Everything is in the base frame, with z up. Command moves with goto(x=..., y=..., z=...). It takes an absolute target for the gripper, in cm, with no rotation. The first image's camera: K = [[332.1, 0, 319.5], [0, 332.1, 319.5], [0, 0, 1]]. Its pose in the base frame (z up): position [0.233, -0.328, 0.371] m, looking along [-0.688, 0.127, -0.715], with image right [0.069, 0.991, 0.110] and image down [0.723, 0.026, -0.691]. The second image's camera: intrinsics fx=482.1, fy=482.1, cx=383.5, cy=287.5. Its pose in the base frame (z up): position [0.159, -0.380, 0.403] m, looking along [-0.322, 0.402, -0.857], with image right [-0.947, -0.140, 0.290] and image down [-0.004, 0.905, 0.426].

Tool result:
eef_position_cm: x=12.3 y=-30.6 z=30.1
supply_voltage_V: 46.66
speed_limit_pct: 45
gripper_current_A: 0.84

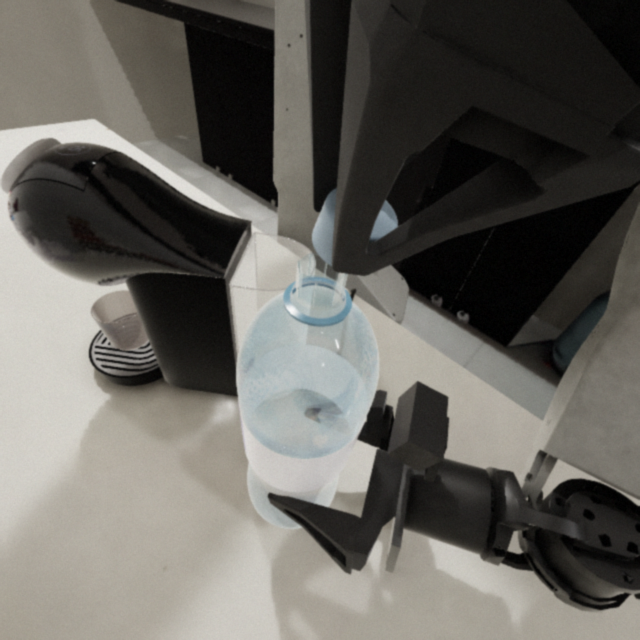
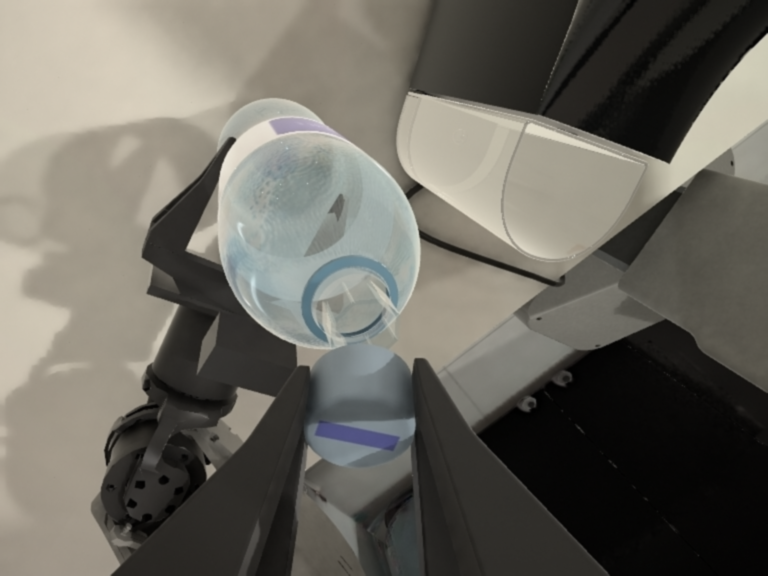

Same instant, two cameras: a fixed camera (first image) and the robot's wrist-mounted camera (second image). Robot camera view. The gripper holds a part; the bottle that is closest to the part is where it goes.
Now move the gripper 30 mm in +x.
goto(x=15.3, y=-30.6, z=30.1)
